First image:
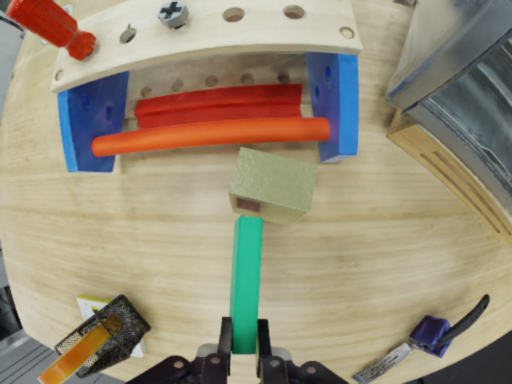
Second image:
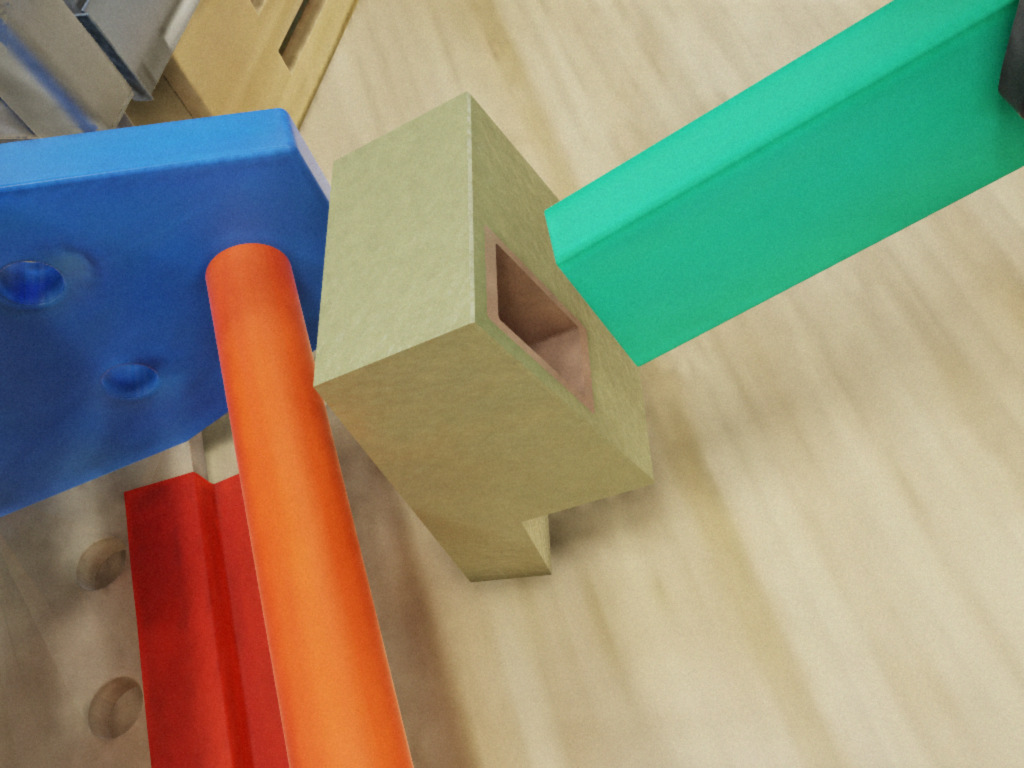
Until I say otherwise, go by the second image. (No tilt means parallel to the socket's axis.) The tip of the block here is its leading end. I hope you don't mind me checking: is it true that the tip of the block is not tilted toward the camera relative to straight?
No

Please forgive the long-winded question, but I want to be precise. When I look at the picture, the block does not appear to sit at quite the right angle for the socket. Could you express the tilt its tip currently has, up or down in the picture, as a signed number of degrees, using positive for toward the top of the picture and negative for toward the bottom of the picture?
-7.4°

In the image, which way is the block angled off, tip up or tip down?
Tip down

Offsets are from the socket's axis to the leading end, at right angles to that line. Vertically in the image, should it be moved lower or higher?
Lower

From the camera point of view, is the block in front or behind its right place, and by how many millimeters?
Behind, 1 mm

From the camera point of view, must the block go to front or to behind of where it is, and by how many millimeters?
To front, 1 mm
